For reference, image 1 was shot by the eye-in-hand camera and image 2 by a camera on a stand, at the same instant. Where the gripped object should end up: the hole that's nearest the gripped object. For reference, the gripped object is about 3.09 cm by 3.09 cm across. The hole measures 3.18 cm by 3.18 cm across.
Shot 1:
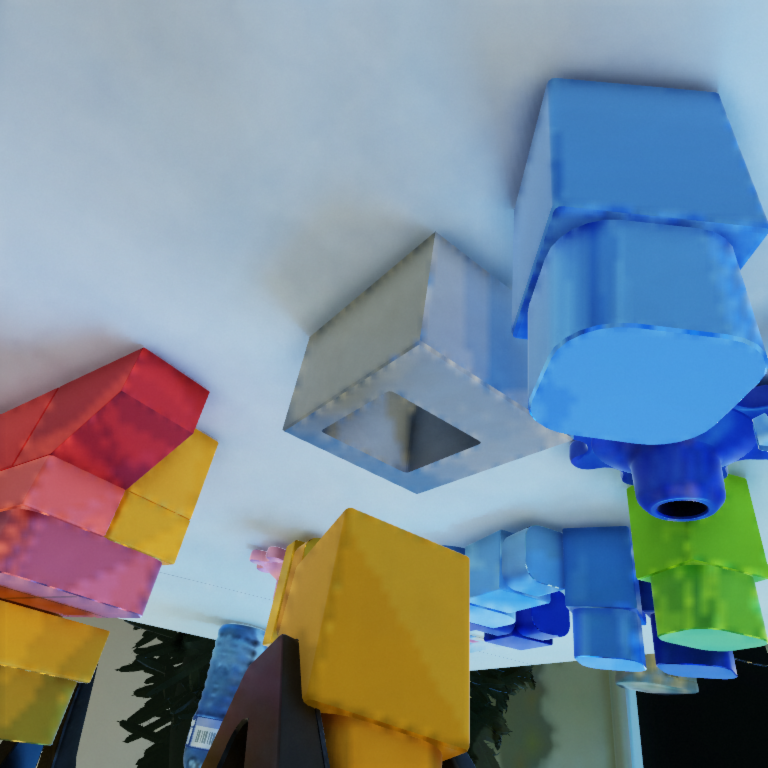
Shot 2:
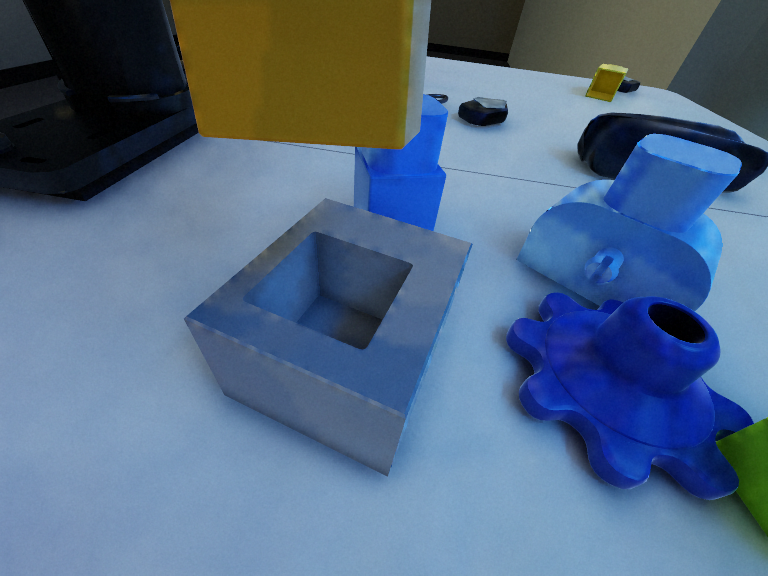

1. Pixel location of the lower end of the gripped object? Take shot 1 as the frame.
(379, 562)

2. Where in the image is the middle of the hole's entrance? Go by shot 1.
(399, 436)

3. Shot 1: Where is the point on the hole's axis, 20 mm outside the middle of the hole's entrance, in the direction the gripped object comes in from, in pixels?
(388, 505)

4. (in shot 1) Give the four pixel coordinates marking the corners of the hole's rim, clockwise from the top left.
(320, 431), (390, 390), (482, 442), (406, 473)

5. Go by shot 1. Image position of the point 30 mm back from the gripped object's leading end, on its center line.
(359, 702)

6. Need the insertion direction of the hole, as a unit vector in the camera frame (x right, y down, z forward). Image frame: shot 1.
[0.15, -0.82, 0.56]

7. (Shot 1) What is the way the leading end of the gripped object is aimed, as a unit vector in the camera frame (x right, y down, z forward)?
[0.12, -0.65, 0.75]

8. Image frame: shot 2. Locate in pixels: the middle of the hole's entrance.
(334, 280)

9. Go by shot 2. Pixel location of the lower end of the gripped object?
(329, 134)

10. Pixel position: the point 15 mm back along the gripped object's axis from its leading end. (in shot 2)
(325, 30)

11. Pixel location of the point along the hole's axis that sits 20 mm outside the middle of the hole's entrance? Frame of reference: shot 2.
(333, 211)

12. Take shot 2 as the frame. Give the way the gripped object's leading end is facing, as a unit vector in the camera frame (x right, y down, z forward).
[-0.04, 0.87, 0.50]

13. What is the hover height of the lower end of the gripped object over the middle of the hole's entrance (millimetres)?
35 mm

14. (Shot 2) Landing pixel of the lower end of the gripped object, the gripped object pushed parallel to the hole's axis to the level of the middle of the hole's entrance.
(333, 275)

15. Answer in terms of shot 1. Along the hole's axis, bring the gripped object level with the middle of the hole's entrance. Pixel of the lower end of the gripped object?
(399, 433)

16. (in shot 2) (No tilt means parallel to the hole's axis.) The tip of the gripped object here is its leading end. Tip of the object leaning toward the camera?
Yes

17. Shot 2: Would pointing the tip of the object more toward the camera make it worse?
Yes

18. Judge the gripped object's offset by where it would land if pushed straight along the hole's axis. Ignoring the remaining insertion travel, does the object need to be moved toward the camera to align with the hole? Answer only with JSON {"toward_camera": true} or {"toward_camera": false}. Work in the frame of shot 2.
{"toward_camera": true}

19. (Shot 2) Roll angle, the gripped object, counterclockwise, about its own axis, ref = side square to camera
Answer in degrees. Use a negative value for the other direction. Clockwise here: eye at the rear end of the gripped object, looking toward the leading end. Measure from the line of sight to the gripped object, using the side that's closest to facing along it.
-18

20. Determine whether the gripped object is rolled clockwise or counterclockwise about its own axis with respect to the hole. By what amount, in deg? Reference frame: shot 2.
counterclockwise, 12 degrees

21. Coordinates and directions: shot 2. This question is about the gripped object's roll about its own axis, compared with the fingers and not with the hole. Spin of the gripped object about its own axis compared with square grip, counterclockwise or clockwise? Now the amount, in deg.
counterclockwise, 10 degrees

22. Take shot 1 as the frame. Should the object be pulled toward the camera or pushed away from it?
pushed
